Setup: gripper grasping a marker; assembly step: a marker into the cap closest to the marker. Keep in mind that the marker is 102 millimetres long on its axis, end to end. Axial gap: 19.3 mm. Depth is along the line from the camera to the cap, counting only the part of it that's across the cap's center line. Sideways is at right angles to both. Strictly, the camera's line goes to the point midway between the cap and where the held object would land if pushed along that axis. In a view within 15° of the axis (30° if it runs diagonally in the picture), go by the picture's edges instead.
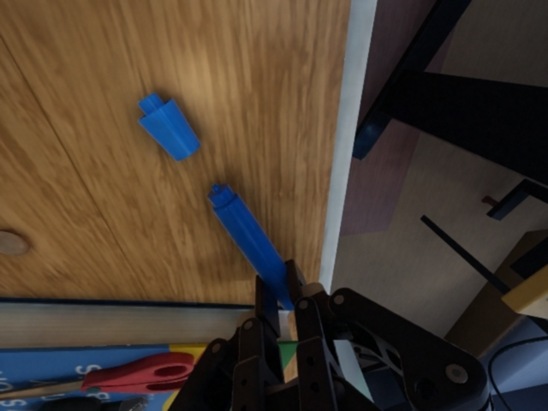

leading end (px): (213, 184)
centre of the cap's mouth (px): (188, 152)
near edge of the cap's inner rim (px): (190, 154)
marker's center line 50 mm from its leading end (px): (258, 250)
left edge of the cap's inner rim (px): (177, 160)
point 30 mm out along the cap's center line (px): (223, 197)
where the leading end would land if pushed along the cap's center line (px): (189, 153)
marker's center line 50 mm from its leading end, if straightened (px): (259, 244)
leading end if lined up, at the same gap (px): (212, 182)
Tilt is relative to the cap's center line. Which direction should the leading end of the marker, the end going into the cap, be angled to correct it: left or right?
left
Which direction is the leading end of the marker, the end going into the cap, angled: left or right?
right
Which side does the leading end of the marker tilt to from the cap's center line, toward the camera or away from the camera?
away
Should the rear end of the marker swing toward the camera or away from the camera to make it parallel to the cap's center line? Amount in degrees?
away, 5°
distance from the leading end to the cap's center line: 3.6 mm
